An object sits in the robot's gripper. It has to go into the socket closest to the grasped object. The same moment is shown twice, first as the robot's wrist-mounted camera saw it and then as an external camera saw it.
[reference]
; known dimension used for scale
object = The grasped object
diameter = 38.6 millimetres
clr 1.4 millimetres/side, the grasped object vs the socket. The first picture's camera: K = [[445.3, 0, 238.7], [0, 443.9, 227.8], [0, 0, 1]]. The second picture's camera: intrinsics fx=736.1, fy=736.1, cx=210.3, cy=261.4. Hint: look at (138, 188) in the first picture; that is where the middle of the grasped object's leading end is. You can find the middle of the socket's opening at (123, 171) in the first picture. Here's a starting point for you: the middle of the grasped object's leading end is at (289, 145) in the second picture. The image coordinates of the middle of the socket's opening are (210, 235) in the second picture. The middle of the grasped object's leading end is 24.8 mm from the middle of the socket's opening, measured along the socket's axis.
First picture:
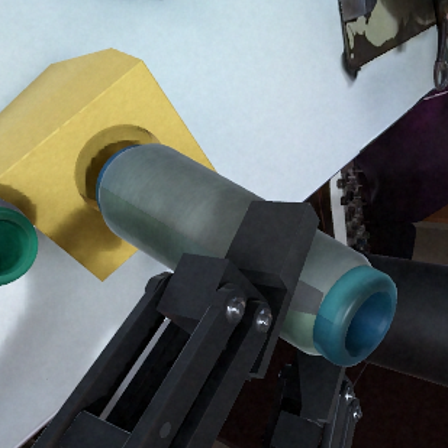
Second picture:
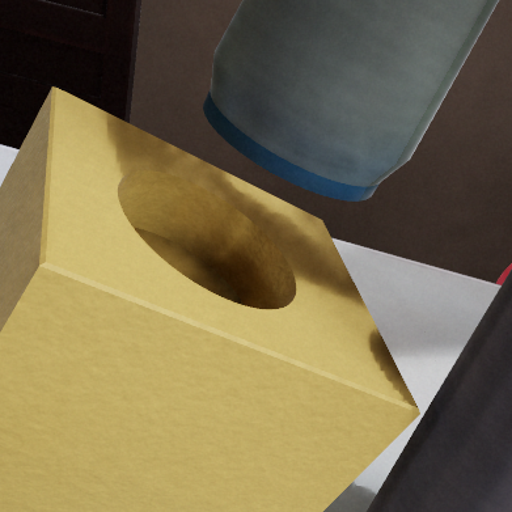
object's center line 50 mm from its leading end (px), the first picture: (214, 232)
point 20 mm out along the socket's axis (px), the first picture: (141, 188)
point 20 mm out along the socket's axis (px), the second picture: (266, 155)
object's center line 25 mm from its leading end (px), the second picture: (361, 16)
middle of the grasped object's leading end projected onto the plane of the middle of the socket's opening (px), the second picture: (216, 247)
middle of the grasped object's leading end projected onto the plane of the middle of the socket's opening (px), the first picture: (117, 167)

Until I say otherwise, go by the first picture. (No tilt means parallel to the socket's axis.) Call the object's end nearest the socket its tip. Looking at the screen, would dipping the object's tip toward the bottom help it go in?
No

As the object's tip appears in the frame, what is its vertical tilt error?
Tip tilted down

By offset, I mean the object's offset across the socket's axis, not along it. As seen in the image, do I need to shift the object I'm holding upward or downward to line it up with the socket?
downward

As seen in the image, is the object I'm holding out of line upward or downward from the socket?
upward

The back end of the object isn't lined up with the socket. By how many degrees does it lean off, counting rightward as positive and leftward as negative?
+6.1°

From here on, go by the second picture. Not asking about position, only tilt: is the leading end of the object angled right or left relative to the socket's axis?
right

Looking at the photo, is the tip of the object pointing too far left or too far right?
It's pointing too far right.
